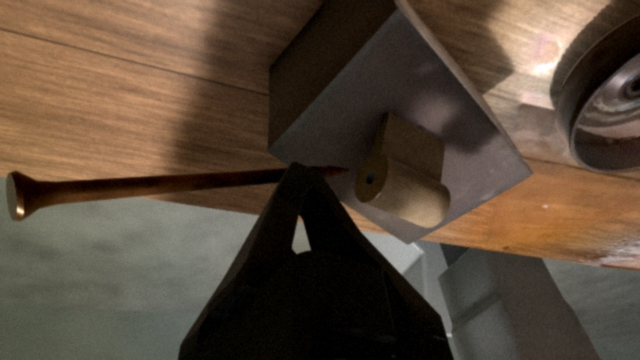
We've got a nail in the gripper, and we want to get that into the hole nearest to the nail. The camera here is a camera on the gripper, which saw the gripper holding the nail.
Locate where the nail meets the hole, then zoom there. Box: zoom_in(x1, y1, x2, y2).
zoom_in(290, 120, 390, 220)
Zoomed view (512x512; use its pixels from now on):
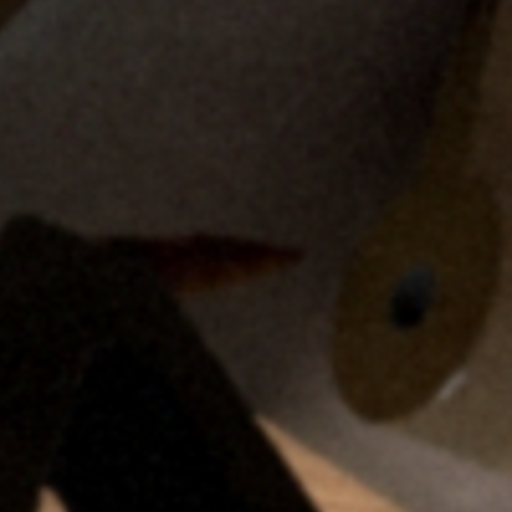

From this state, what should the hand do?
Swing the nail's tail end 16.7 deg toward the top of the picture and 25.3 deg to the far side, pivoting on its leading end. Move the nail 0.6 mm toward the top of the picture and 2.3 mm to the near side. Then slide it straight in.
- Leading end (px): [298, 255]
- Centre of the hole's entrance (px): [411, 298]
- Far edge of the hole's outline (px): [394, 290]
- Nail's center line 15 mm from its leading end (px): [195, 263]
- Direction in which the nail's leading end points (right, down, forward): [0.67, -0.07, 0.74]
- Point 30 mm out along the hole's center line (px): [156, 186]
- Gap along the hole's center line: 12.2 mm
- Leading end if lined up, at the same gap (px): [312, 254]
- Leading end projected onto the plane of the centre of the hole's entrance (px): [396, 298]
